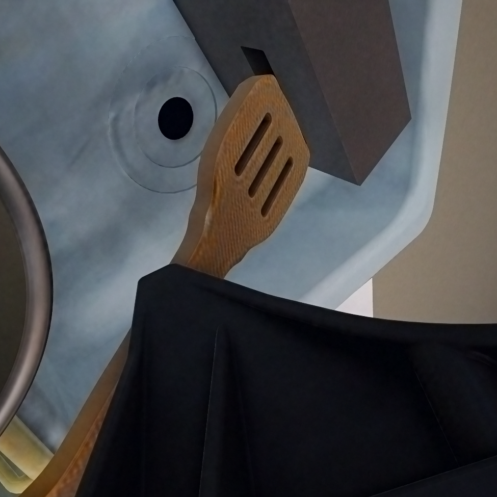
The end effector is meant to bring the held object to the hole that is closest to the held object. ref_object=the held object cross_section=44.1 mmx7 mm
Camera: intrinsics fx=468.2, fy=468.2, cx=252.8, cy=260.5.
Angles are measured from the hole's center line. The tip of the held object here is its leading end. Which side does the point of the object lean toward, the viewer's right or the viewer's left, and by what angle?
The viewer's left, 7°
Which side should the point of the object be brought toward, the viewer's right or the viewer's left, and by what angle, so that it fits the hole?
The viewer's right, 7°
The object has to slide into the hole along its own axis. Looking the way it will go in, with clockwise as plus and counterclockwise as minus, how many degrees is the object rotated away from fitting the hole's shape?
-4°
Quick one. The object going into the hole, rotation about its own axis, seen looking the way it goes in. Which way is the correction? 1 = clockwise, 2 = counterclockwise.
1
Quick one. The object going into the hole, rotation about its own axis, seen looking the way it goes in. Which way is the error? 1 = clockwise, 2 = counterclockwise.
2
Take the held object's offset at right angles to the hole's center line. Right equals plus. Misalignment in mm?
7.0 mm
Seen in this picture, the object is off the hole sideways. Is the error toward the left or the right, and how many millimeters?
Toward the right, 7.0 mm
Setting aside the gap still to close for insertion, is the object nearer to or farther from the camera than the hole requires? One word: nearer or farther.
nearer
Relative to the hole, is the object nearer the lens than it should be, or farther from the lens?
Nearer
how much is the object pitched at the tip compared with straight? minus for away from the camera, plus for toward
-16°
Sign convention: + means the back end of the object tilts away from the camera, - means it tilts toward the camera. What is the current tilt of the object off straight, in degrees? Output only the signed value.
-16
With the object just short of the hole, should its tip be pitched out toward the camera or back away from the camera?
Out toward the camera
